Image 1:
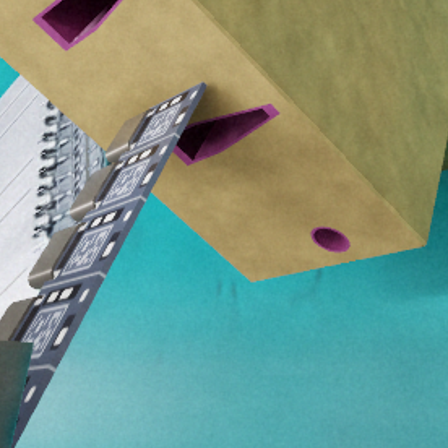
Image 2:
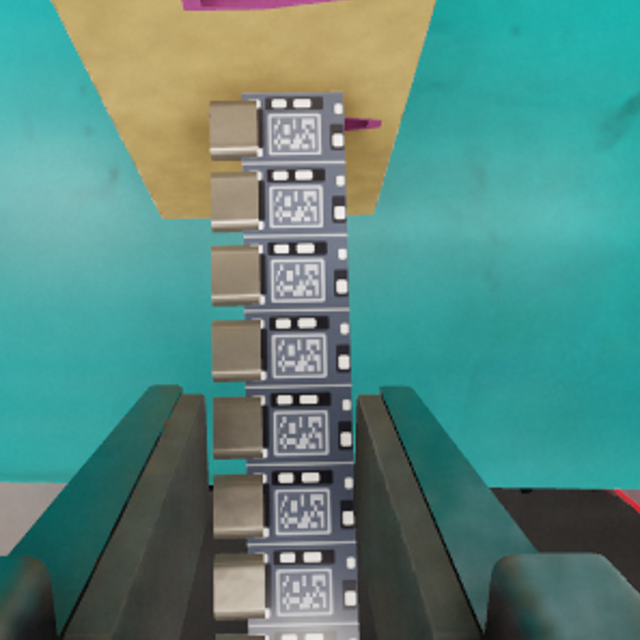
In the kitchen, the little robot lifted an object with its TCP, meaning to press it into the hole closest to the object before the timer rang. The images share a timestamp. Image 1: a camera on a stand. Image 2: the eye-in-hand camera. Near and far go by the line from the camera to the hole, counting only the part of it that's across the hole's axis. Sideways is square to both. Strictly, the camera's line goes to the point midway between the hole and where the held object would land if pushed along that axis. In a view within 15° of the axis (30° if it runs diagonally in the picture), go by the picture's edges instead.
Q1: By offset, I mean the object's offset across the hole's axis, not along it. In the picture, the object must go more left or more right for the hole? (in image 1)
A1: More right

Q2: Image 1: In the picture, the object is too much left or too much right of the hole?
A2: Too much left

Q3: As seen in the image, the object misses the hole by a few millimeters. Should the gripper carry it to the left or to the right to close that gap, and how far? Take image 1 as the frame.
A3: To the right, 10 mm

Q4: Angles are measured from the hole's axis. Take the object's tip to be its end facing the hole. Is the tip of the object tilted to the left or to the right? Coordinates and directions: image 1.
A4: The tip is tilted to the left.

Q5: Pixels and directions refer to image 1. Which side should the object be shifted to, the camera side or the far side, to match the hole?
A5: The far side, 1 mm.
